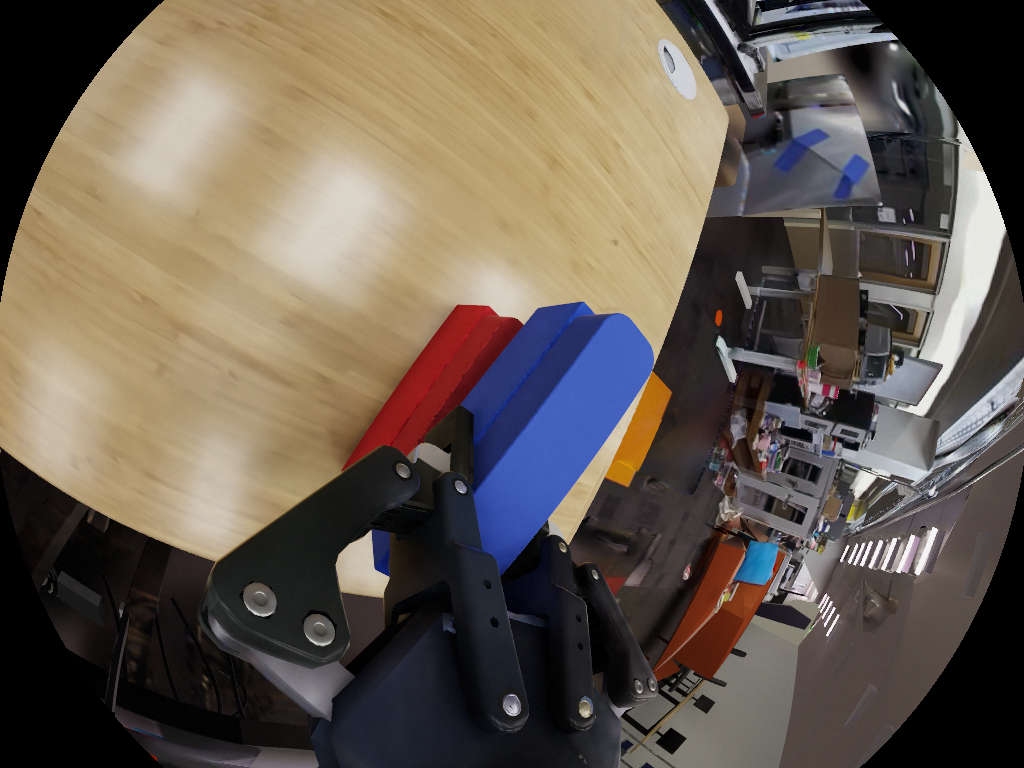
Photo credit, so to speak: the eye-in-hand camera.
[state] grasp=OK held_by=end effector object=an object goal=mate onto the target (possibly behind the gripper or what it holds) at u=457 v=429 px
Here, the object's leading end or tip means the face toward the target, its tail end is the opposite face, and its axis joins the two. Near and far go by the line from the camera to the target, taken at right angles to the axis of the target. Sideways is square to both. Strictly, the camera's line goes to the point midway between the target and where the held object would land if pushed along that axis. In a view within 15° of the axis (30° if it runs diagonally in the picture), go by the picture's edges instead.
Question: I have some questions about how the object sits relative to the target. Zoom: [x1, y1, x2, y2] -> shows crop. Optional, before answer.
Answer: [280, 240, 640, 600]
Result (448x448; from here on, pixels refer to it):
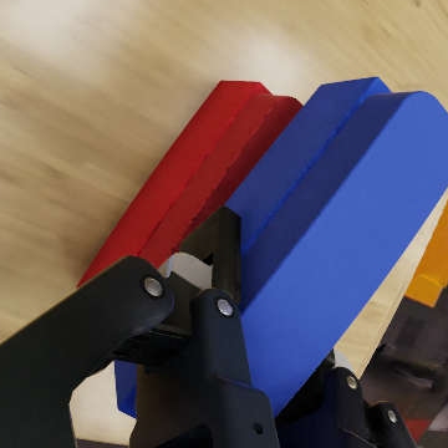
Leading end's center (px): [246, 241]
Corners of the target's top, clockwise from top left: [286, 86], [327, 130], [163, 374], [104, 350]
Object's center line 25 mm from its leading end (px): [270, 261]
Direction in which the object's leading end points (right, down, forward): [-0.38, -0.12, 0.92]
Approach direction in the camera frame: [-0.57, -0.21, 0.80]
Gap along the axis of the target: 1.3 cm
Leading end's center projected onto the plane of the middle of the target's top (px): [230, 231]
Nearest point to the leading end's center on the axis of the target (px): [235, 247]

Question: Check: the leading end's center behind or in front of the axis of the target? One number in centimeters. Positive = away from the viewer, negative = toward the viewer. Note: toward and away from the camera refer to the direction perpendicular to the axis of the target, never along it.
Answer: 0.3

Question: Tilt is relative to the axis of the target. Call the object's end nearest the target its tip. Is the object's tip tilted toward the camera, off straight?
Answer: No.

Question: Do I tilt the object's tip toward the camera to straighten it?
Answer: Yes.

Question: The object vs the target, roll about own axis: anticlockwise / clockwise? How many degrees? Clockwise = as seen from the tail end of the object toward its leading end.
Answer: 2 deg clockwise
